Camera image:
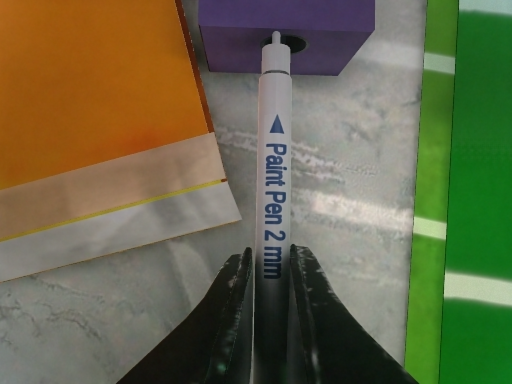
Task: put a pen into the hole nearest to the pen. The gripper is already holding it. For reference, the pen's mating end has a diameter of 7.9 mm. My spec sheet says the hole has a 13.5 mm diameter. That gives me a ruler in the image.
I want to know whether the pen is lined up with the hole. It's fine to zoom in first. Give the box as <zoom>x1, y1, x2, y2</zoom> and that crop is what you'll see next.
<zoom>190, 0, 370, 180</zoom>
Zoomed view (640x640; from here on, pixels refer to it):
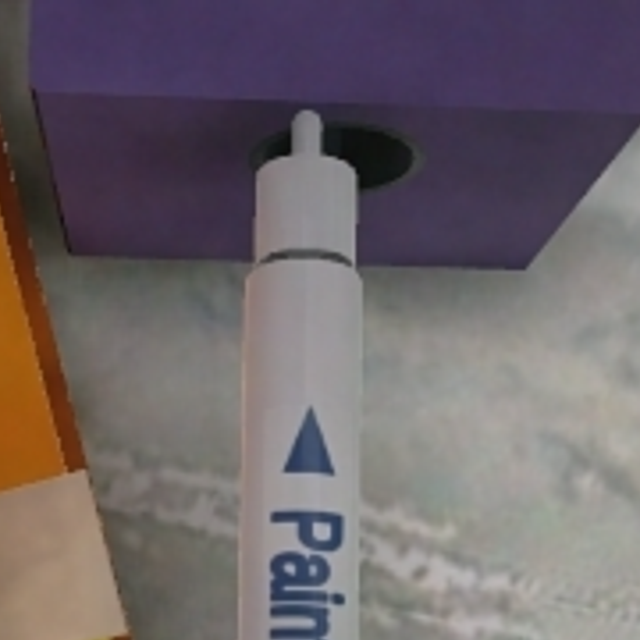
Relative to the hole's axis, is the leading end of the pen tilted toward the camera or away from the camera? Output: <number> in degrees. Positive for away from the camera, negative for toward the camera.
+4.8
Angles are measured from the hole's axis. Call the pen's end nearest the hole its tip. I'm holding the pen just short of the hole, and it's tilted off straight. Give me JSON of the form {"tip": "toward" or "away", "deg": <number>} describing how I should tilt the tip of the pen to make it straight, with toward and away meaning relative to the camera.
{"tip": "toward", "deg": 4.8}
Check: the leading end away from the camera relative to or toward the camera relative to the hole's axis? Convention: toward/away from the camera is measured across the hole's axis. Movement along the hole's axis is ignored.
toward
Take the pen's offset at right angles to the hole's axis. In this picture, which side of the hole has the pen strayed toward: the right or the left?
It has strayed toward the left.
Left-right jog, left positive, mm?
-2.5 mm
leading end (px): (307, 112)
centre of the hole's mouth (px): (336, 161)
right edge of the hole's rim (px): (414, 161)
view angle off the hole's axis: 67.3°
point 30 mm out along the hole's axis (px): (332, 498)
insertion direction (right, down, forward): [0.01, -1.00, 0.02]
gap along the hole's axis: 0.09 cm
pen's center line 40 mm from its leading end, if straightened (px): (300, 611)
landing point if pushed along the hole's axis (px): (307, 100)
